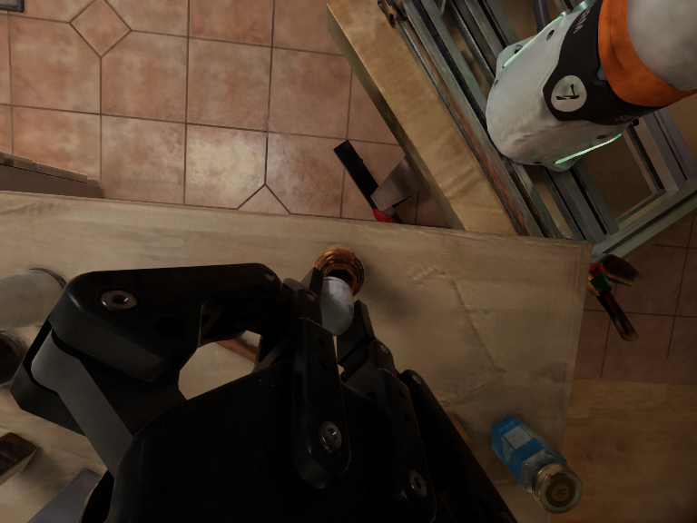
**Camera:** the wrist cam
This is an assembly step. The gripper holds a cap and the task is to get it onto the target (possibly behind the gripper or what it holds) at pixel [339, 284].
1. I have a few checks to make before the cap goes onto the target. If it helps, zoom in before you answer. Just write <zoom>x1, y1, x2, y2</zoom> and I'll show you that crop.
<zoom>270, 230, 380, 340</zoom>
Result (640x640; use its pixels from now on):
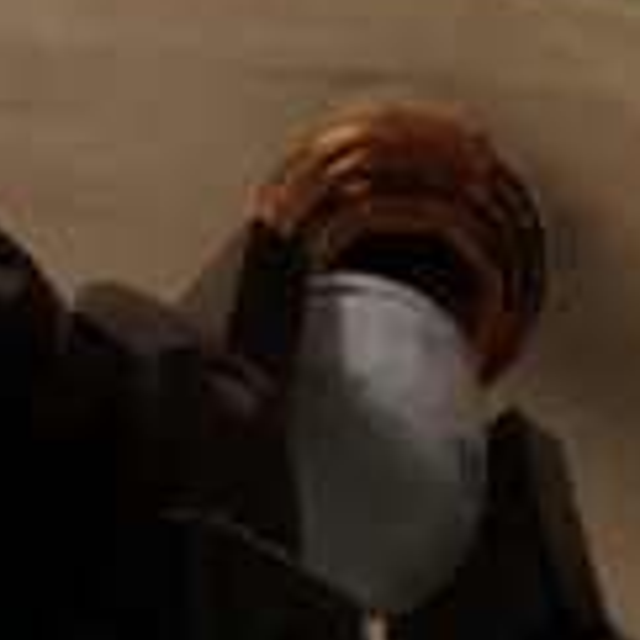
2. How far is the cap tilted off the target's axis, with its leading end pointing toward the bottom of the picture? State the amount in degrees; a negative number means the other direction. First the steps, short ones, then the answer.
Leading end at [342, 402]
20 mm back along its center line: [337, 504]
If it were straight, that would be at [337, 453]
The difference has a component of 53.0 px toward the bottom of the picture
At about 10.74 px/mm, that's 53.0 / 10.74 = 4.9 mm
Its back end leans asin(4.9 / 20) = 14° that way, so its leading end points toward the top of the picture
Answer: -14
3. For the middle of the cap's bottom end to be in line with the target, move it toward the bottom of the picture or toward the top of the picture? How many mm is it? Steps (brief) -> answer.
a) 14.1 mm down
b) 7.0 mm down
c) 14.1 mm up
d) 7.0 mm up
Leading end at [342, 402], target at [400, 319]
Gap along the axis ≈ 9.4 mm
Pushed straight on, it lands at [344, 382]
Its miss has a component of 62.2 px toward the bottom of the picture
Scale that way ≈ 8.92 px/mm
Offset = 62.2 / 8.92 = 7.0 mm
Answer: d
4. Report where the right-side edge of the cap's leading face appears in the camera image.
[483, 400]
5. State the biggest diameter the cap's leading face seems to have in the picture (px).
284 px
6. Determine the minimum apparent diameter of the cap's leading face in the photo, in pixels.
252 px
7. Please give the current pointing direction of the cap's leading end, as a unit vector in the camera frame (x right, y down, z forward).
[-0.05, -0.33, 0.94]
